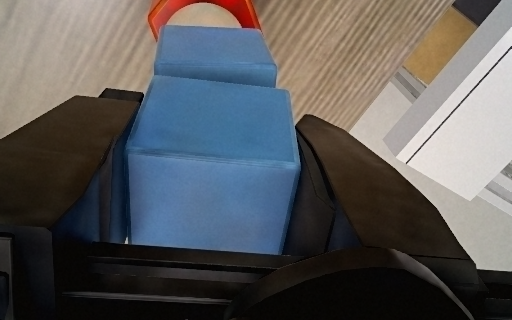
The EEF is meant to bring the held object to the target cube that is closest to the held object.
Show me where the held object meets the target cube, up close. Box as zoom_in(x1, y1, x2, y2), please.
zoom_in(100, 0, 380, 280)
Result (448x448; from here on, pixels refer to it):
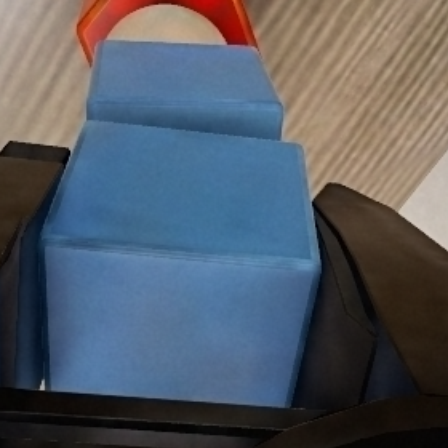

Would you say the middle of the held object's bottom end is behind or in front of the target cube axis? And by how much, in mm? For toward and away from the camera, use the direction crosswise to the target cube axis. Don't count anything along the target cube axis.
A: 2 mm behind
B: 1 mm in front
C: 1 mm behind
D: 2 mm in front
A

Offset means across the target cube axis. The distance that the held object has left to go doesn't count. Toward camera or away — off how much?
2 mm away from the camera.

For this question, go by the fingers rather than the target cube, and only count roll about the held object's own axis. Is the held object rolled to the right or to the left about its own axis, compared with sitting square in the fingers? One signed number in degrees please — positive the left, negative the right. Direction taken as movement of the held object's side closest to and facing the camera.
1

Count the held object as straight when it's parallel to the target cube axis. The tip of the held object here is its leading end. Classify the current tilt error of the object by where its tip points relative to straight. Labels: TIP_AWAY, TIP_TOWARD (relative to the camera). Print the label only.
TIP_TOWARD

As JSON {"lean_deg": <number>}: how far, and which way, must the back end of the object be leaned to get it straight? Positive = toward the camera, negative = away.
{"lean_deg": 3}

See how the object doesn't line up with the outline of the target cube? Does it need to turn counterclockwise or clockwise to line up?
counterclockwise

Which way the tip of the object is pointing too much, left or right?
It points too much to the right.

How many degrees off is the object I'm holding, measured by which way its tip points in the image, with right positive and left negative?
7°

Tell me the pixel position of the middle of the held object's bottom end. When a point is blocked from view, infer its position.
[185, 223]

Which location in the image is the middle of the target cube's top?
[183, 193]

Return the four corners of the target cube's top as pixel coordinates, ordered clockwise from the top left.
[83, 96], [287, 103], [268, 275], [89, 276]

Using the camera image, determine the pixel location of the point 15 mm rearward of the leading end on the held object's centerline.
[179, 286]

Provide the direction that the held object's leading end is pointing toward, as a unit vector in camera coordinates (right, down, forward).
[-0.01, -0.57, 0.82]

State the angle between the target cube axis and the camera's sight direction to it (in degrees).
27

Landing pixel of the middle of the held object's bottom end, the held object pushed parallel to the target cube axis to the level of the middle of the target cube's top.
[183, 204]

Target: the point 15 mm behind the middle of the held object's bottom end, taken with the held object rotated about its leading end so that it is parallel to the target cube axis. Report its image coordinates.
[192, 279]
